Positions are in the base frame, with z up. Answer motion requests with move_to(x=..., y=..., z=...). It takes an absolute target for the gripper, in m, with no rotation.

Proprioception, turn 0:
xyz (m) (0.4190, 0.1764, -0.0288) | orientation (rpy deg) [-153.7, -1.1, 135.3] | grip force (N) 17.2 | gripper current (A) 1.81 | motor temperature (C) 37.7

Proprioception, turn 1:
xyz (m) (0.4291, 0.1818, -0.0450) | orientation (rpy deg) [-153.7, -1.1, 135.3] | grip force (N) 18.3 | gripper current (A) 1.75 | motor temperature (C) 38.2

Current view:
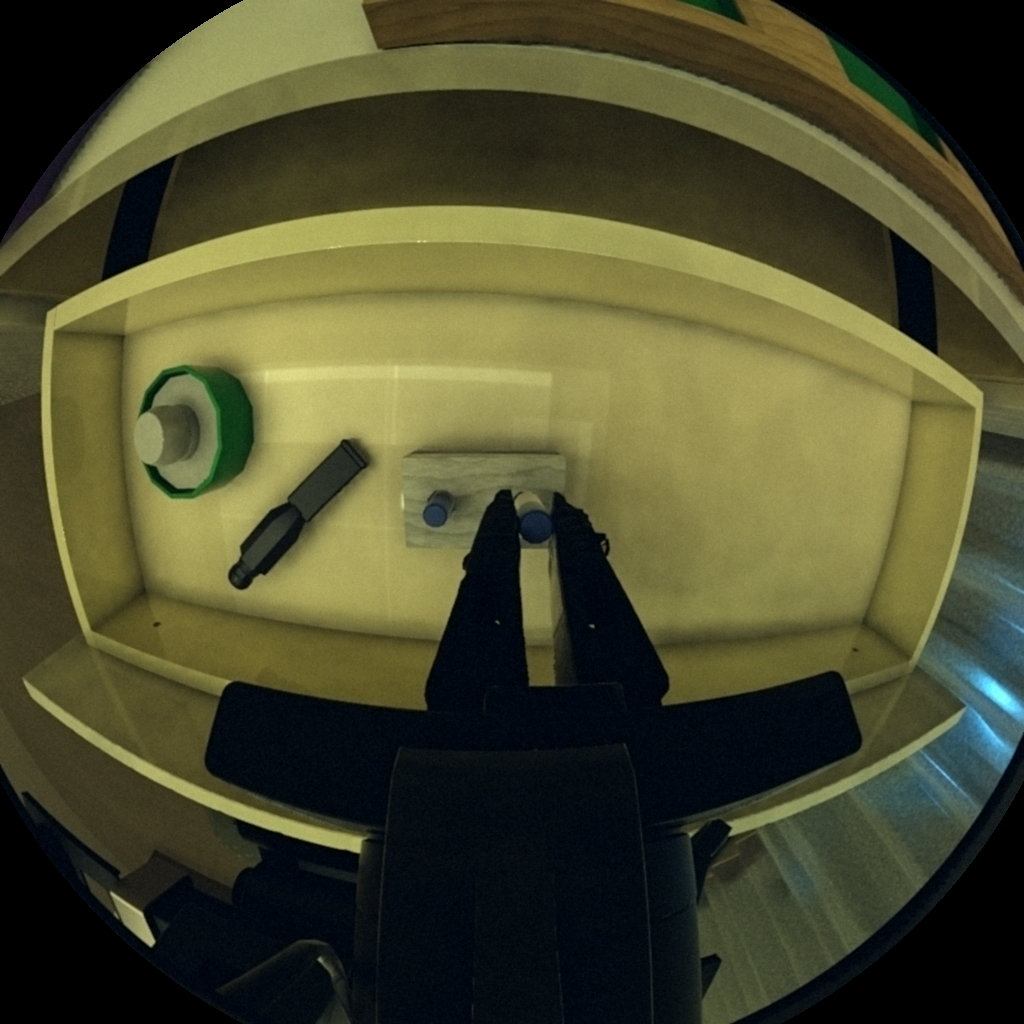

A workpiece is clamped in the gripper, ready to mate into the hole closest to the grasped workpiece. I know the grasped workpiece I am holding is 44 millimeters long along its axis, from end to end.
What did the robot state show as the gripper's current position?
(0.4291, 0.1818, -0.0450)

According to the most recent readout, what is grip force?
18.3 N
